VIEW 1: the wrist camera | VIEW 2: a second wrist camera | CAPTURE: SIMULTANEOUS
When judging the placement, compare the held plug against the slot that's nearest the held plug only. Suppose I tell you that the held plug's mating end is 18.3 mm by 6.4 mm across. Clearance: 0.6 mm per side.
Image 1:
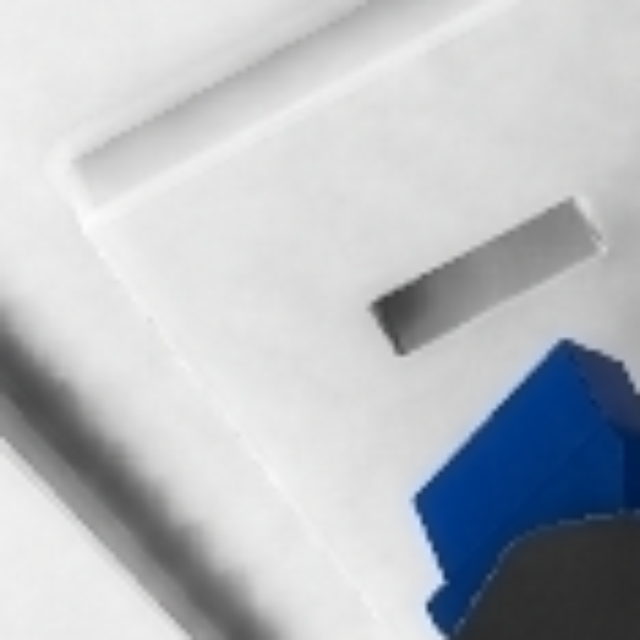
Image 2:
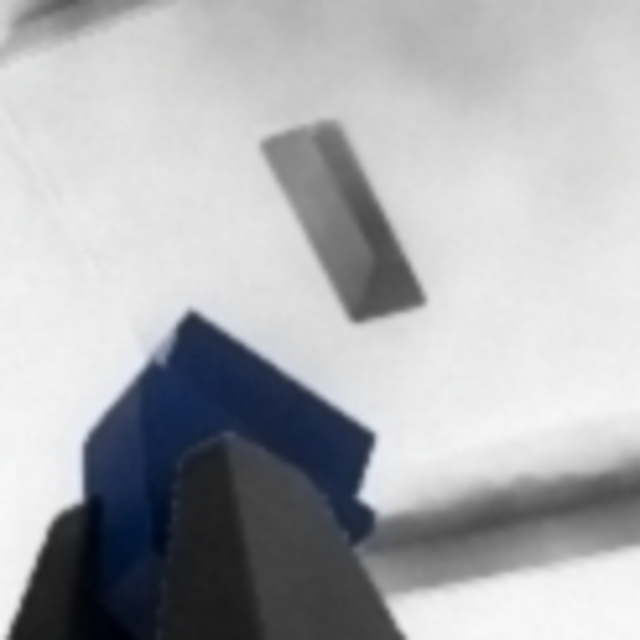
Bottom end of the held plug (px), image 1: (515, 431)
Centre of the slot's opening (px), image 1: (489, 278)
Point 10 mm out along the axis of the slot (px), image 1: (531, 360)
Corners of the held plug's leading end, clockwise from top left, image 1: (562, 337), (622, 361), (471, 518), (410, 499)
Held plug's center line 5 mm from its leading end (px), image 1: (537, 480)
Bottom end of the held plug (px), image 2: (263, 396)
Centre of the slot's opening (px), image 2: (343, 223)
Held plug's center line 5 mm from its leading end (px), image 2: (248, 434)
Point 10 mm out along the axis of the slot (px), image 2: (316, 287)
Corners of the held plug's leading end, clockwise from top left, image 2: (190, 307), (378, 435), (333, 480), (149, 356)
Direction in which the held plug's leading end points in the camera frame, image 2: [0.26, -0.54, 0.80]
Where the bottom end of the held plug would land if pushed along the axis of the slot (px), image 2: (320, 267)
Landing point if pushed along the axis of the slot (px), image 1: (436, 267)
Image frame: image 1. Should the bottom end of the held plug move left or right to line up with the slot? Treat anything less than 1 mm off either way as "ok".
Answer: Right
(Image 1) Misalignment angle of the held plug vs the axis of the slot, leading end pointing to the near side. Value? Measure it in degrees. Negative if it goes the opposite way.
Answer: 1.0
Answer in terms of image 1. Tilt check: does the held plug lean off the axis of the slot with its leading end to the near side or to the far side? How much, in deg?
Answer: Near side, 1.0°
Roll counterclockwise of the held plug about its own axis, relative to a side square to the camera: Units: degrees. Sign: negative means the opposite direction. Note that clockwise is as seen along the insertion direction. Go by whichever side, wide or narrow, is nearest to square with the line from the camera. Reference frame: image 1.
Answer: 33.0
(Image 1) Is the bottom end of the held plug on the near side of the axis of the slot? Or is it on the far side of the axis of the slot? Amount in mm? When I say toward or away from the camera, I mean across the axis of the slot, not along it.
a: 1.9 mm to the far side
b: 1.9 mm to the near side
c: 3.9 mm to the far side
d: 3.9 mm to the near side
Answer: d
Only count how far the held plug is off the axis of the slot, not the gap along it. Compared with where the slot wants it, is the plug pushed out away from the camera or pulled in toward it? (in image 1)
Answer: Pulled in
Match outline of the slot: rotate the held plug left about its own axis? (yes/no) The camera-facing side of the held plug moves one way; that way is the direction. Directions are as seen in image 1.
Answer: No
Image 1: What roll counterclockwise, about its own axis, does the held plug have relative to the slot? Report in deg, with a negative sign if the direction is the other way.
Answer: 30.3
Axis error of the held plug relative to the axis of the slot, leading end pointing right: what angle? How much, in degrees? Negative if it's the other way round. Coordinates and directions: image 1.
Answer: 1.1
